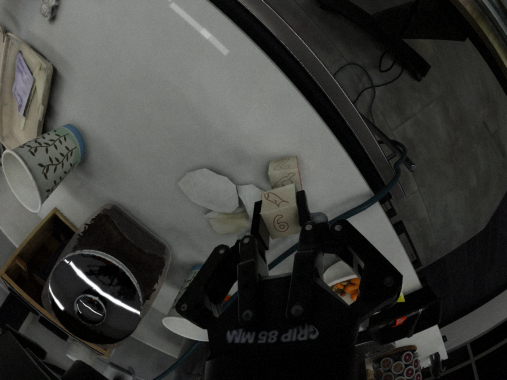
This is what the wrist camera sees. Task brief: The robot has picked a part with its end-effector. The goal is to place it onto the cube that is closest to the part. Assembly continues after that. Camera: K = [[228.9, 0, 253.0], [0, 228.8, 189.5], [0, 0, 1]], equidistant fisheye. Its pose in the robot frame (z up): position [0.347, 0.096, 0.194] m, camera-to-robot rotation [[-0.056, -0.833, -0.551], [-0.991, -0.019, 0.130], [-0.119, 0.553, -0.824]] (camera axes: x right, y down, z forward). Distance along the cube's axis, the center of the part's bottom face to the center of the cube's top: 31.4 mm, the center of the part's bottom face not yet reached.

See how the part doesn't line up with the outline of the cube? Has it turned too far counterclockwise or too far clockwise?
counterclockwise
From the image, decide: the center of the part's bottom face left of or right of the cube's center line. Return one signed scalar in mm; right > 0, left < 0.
-1.6
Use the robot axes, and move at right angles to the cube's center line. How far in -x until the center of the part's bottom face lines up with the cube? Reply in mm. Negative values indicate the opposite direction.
1.6
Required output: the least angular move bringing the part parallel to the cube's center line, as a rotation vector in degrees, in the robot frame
[-1, 0, 0]
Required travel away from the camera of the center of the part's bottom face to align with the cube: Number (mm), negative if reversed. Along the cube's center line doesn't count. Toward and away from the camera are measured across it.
1.6
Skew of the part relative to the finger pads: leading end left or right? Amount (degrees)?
0°
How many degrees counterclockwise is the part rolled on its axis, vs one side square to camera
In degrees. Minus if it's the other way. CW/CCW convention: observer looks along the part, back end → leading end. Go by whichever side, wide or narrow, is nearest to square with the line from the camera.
19
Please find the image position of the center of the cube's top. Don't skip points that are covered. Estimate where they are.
[285, 183]
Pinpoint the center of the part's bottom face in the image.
[283, 200]
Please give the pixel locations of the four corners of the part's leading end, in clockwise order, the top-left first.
[261, 192], [294, 182], [304, 208], [273, 217]
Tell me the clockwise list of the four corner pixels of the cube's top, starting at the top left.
[267, 173], [298, 168], [302, 193], [273, 197]
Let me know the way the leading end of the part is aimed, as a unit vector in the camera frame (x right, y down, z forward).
[0.11, -0.55, 0.83]
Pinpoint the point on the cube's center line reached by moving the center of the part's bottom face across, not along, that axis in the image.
[285, 202]
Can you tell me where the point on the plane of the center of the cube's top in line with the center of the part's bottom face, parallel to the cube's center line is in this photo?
[284, 182]
